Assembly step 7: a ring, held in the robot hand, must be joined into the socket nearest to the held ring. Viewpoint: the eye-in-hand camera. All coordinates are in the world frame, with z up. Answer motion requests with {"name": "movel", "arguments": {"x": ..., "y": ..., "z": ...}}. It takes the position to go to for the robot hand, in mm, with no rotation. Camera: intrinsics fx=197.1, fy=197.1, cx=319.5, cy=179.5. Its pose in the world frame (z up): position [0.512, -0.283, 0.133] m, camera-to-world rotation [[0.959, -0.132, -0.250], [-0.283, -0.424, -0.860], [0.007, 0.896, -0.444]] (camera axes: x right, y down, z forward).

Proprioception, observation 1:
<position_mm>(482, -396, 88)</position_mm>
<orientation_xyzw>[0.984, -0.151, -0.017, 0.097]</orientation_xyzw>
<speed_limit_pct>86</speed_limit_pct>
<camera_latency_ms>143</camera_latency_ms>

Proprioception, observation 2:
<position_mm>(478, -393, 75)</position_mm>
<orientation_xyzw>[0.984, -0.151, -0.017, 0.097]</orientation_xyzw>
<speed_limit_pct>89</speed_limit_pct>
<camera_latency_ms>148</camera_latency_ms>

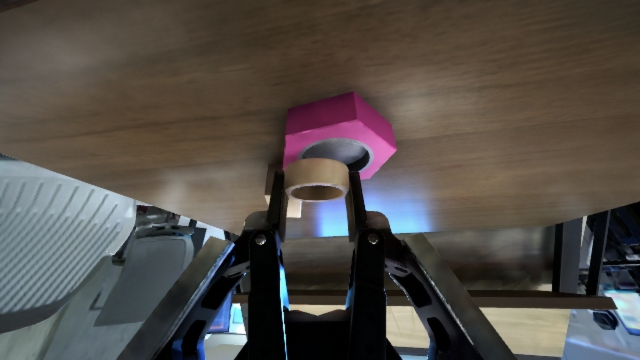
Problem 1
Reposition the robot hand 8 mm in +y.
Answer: {"name": "movel", "arguments": {"x": 478, "y": -385, "z": 75}}
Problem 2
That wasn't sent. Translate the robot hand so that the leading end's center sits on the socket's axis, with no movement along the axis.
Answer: {"name": "movel", "arguments": {"x": 491, "y": -393, "z": 75}}
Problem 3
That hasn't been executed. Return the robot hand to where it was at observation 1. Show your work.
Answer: Now at (478, -393, 75)
Move by (4, -3, 13)
x: 478 + 4 = 482
y: -393 - 3 = -396
z: 75 + 13 = 88
=> {"name": "movel", "arguments": {"x": 482, "y": -396, "z": 88}}
